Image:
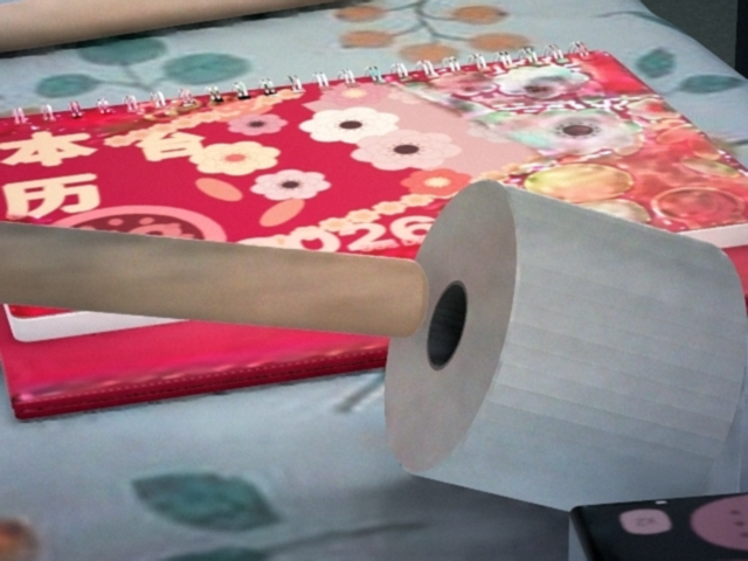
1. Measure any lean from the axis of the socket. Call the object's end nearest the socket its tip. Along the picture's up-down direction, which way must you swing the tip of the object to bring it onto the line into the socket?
Downward
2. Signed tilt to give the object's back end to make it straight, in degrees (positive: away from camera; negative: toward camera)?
-8.1°
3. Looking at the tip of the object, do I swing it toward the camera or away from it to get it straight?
Away
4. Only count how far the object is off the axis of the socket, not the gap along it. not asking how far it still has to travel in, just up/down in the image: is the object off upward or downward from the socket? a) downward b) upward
b
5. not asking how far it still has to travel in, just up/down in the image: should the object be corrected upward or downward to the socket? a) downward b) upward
a
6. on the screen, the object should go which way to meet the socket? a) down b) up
a
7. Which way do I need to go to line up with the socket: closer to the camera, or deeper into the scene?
Deeper into the scene.
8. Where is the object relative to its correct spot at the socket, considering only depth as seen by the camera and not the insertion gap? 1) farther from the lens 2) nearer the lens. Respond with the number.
2
